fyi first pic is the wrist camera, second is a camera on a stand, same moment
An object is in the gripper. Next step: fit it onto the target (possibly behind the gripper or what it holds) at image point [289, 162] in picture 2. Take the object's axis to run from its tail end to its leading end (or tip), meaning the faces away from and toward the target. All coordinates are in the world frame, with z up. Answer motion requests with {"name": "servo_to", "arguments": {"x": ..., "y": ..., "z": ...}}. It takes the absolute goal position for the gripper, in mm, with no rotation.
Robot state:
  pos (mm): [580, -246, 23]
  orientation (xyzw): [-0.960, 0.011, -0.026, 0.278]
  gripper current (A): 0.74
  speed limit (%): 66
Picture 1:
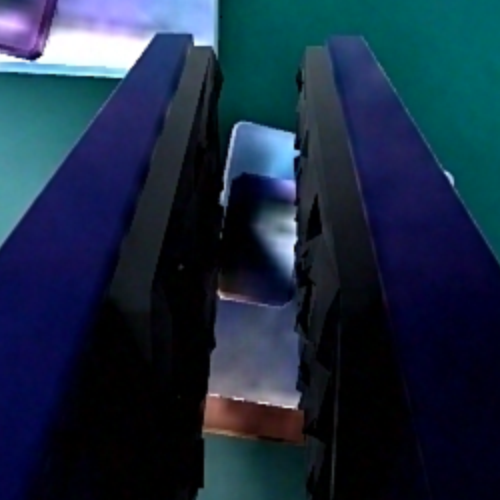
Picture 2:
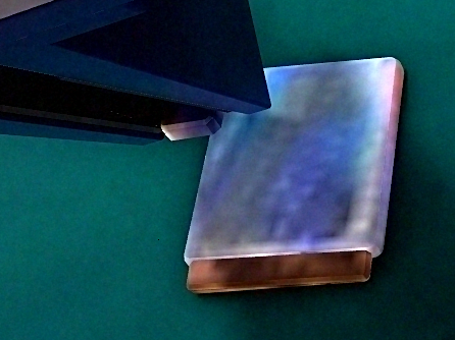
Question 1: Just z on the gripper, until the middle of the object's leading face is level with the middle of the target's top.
{"name": "servo_to", "arguments": {"x": 580, "y": -246, "z": 10}}
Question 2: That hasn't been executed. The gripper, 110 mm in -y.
{"name": "servo_to", "arguments": {"x": 580, "y": -356, "z": 23}}
